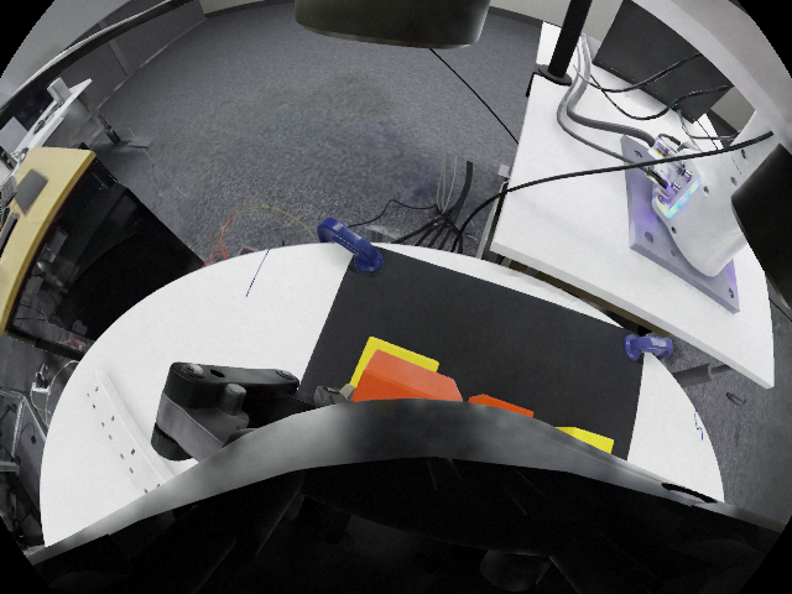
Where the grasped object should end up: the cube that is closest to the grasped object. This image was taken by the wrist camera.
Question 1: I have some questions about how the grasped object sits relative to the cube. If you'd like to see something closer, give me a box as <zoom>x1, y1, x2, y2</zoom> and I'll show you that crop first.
<zoom>290, 310, 540, 560</zoom>
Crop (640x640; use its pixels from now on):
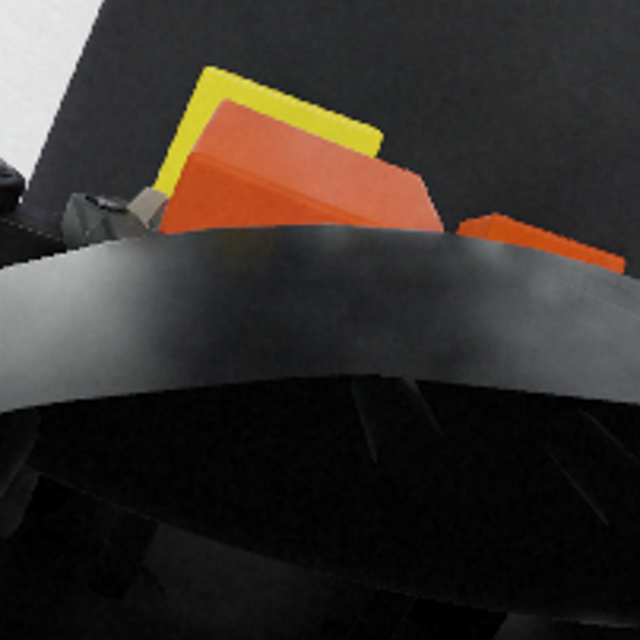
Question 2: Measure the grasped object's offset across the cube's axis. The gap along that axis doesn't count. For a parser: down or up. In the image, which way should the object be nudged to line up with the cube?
up
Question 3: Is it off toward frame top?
No
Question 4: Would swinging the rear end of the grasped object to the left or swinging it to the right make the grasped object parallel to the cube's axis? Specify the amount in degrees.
Hard to tell from this view: somewhere between 11° left and 29° right. A closer look or another angle would help.
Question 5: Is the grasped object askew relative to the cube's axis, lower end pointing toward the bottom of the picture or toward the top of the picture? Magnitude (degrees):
Hard to tell from this view: probably between 33° up and 7° down. A closer look or another angle would help.
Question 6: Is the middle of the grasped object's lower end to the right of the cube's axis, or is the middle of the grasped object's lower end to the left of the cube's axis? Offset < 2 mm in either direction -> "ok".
Right
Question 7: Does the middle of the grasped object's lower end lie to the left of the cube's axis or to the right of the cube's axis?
Right
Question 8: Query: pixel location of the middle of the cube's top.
(258, 186)
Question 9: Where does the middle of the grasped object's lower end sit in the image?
(282, 230)
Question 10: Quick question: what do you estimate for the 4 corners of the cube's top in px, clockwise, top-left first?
(205, 62), (385, 130), (315, 314), (130, 239)
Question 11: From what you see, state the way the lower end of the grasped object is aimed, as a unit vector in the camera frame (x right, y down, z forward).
[0.06, -0.03, 1.00]
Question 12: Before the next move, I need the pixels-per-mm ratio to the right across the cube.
4.0
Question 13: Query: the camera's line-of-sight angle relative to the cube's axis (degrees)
5
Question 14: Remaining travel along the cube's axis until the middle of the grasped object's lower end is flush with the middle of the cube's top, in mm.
Unclear when looking along the axis: about 2 to 24 mm. A look from the side would settle it.
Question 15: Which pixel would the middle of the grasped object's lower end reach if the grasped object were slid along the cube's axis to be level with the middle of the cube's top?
(282, 231)
